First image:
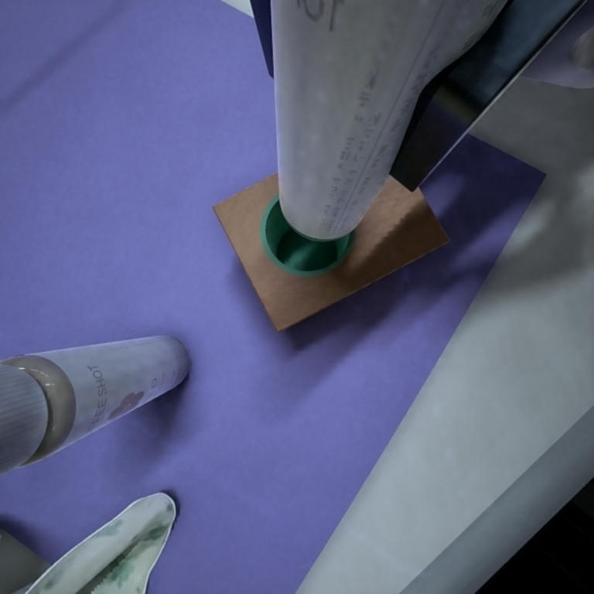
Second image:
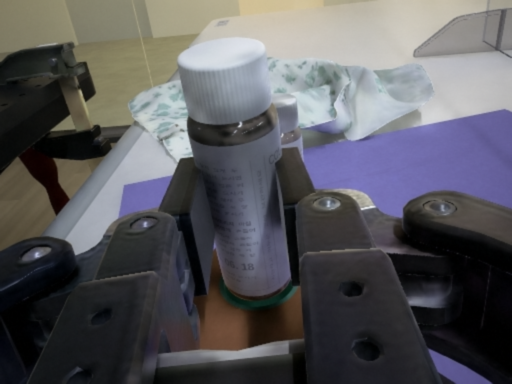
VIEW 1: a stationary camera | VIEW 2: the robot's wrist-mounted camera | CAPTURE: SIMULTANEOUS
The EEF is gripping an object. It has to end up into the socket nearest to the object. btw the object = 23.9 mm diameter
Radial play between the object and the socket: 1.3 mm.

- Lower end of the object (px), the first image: [321, 203]
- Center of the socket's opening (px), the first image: [307, 229]
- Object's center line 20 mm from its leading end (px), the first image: [334, 156]
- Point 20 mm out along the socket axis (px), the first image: [307, 202]
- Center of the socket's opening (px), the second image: [259, 279]
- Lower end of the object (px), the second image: [258, 275]
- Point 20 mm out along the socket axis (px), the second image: [253, 236]
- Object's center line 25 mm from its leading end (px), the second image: [249, 221]
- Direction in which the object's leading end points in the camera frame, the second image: [0.12, 0.79, 0.60]
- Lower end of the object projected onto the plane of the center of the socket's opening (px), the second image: [260, 291]
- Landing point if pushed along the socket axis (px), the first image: [320, 214]

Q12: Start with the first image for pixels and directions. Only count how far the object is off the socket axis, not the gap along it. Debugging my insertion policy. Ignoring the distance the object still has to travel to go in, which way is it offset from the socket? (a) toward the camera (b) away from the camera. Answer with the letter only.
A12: b

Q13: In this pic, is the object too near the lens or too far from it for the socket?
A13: Too far

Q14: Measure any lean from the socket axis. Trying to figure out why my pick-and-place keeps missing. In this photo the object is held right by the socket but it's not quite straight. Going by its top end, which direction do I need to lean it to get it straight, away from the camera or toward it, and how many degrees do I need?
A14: Toward the camera, 5°

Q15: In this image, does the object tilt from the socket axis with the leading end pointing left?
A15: Yes

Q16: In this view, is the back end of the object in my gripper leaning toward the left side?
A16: No

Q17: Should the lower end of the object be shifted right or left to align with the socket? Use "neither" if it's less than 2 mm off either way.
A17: Left

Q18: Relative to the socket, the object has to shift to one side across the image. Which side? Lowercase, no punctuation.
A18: left

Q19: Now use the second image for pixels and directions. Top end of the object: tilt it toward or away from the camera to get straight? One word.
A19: away

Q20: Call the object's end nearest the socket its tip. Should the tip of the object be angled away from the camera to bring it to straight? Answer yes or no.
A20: no
